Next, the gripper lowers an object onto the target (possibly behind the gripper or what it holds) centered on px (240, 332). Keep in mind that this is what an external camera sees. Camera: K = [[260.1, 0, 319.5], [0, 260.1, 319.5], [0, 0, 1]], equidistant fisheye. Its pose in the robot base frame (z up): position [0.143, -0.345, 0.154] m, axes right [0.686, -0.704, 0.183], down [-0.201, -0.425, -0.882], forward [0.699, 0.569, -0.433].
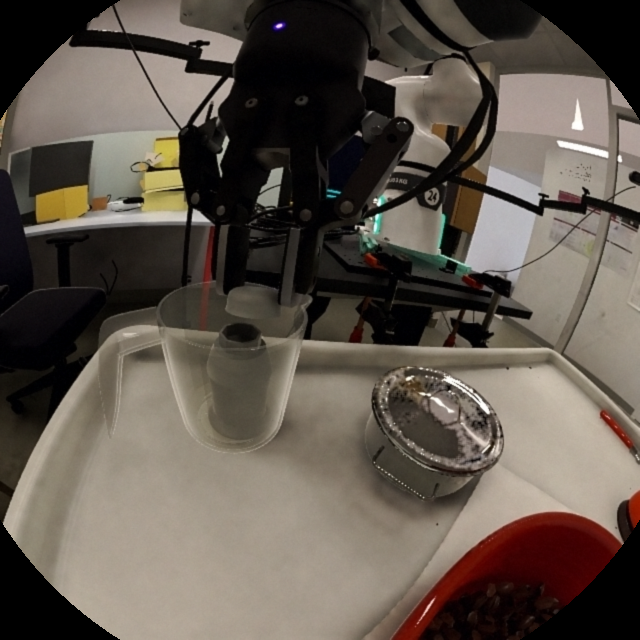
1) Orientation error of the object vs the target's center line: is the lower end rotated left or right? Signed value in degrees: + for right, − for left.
-1
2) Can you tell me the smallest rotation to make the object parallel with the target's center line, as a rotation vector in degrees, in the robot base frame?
[9, -7, 0]
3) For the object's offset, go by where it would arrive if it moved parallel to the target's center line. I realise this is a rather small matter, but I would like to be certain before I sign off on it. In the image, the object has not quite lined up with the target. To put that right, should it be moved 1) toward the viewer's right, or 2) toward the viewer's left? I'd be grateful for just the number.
2
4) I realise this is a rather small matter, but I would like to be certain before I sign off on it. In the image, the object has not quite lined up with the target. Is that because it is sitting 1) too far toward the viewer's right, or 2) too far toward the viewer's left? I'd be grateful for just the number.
1
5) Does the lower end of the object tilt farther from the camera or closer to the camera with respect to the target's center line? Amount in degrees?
11° closer
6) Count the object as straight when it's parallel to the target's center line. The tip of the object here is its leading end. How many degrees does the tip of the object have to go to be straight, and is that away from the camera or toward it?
11°, away from the camera
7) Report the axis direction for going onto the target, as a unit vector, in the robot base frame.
[0.00, 0.00, -1.00]
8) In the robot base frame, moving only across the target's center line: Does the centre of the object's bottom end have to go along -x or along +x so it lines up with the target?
-x
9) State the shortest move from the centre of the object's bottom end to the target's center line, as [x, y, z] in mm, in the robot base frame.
[-4.2, 5.1, 0.0]
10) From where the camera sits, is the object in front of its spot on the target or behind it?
in front
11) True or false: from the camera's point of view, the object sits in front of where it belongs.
True
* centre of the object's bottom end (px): [253, 310]
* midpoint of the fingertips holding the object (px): [258, 299]
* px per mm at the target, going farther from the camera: 0.9
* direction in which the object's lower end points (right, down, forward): [-0.15, 0.95, 0.26]
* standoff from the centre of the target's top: 14.7 mm
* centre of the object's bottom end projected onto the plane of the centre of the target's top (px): [251, 334]
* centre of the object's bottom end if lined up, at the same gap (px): [241, 308]
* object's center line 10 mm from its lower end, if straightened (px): [255, 292]
